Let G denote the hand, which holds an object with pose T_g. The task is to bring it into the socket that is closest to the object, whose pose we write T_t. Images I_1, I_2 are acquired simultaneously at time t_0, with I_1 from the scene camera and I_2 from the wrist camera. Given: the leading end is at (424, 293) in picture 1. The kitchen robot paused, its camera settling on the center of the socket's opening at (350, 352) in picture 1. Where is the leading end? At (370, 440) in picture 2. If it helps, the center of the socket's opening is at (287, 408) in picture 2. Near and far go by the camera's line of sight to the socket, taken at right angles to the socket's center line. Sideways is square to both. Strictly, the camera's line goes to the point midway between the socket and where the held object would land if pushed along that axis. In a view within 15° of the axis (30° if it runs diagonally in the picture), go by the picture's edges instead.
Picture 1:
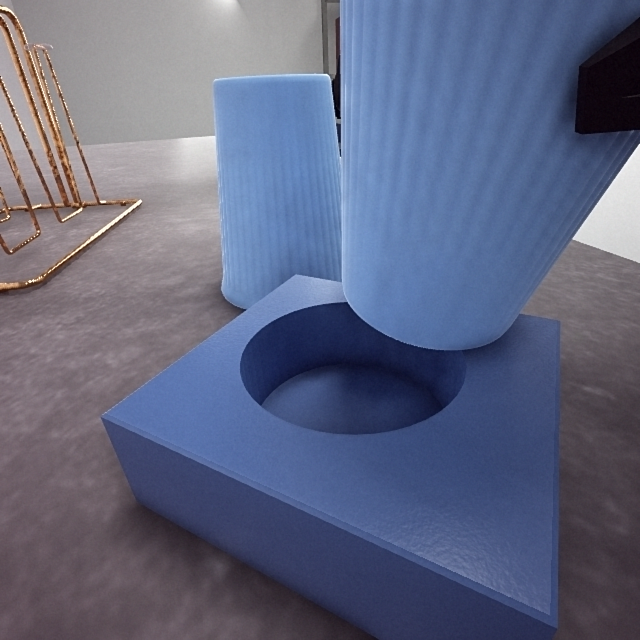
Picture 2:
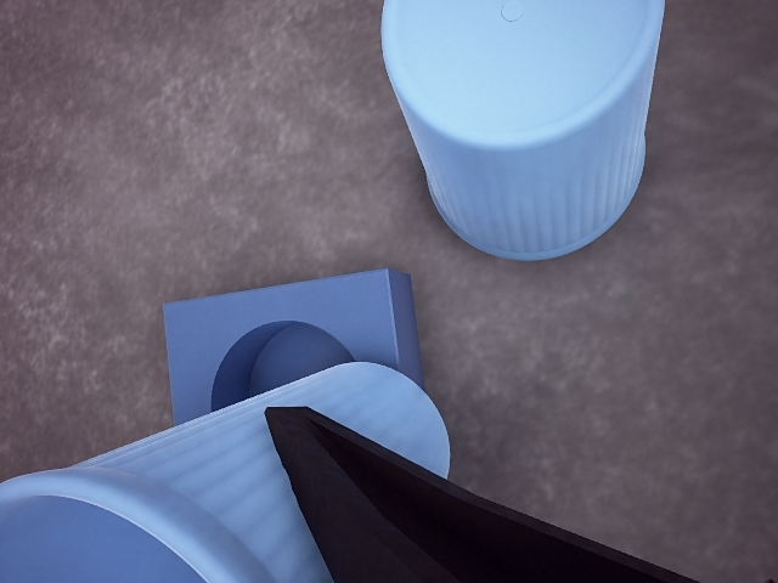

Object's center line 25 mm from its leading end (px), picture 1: (445, 223)
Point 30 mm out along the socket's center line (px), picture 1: (350, 252)
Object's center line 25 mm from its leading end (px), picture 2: (336, 476)
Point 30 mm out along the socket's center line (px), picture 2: (241, 424)
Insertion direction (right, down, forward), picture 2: [0.28, 0.04, 0.96]
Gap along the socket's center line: 6.4 mm
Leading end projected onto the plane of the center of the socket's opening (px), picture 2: (376, 436)
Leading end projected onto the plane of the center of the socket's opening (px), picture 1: (423, 310)
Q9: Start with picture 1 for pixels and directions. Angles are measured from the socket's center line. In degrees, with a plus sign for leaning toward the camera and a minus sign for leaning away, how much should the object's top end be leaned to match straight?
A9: -10°
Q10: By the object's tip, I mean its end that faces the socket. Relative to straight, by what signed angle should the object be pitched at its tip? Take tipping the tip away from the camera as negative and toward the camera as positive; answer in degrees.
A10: +10°
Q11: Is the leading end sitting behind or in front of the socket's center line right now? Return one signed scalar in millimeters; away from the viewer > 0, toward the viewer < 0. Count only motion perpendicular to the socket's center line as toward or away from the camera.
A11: 27.2
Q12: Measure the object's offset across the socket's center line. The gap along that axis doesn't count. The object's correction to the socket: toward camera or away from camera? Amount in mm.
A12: Toward camera, 27.2 mm.
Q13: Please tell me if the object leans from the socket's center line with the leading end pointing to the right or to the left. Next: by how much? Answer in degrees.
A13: Left, 8 degrees
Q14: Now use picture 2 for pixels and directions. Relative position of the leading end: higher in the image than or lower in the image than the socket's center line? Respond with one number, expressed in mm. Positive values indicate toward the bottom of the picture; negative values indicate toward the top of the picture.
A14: 22.5
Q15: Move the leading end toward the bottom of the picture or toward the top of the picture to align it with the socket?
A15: Up
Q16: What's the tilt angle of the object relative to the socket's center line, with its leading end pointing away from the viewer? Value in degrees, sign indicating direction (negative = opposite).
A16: -10
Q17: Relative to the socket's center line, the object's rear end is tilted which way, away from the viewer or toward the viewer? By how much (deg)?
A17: Away, 10 degrees
